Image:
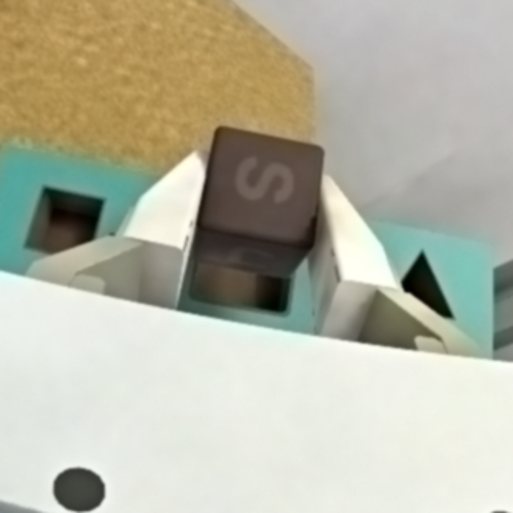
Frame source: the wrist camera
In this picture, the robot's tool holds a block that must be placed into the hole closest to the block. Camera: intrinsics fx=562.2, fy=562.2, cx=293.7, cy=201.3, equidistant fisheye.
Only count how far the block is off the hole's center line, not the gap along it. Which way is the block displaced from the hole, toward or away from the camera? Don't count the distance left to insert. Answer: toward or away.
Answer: away

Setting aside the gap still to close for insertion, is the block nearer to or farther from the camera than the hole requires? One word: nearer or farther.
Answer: farther

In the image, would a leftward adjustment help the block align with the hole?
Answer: No
